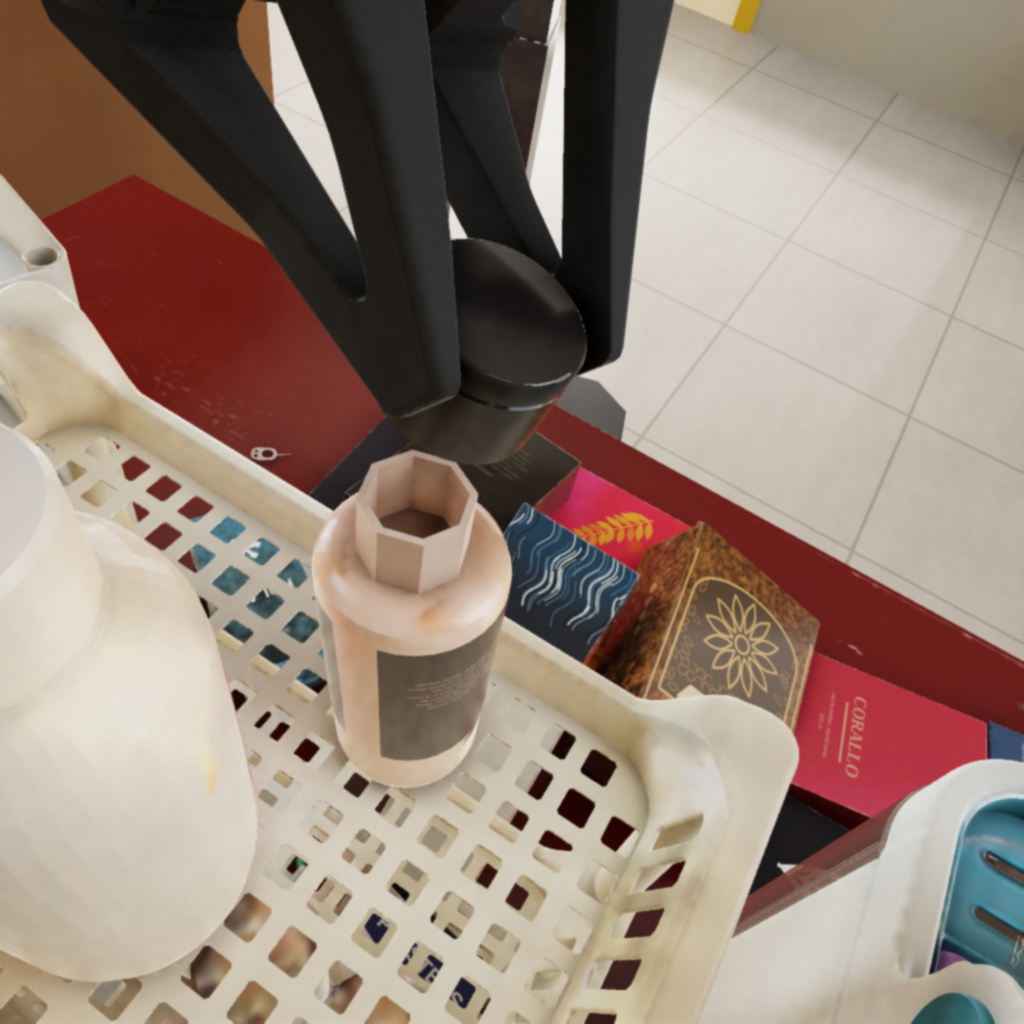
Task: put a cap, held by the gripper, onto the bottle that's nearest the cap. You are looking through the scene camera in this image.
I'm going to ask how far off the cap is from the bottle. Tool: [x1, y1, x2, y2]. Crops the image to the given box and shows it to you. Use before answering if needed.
[160, 130, 690, 660]
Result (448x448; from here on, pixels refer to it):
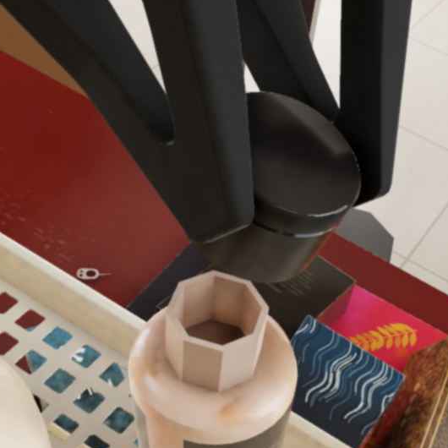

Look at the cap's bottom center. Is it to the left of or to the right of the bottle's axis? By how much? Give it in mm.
right, 4.0 mm

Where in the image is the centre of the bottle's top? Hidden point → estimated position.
(218, 309)

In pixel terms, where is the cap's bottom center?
(249, 220)

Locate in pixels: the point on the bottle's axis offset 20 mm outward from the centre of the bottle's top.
(224, 243)

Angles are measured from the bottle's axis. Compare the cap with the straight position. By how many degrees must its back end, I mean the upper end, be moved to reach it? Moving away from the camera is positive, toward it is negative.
+4.4°

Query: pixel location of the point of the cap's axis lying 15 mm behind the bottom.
(282, 165)

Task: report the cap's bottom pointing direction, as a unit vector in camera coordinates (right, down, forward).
[-0.42, 0.49, 0.77]

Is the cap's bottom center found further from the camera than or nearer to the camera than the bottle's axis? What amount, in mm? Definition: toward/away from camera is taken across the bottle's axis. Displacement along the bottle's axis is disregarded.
nearer, 1.8 mm

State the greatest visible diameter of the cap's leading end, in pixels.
149 px

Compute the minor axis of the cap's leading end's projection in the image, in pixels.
106 px

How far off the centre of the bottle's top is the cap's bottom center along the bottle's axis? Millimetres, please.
28.7 mm

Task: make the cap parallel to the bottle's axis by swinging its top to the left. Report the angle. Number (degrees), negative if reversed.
16.1

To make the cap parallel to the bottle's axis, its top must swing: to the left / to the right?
left
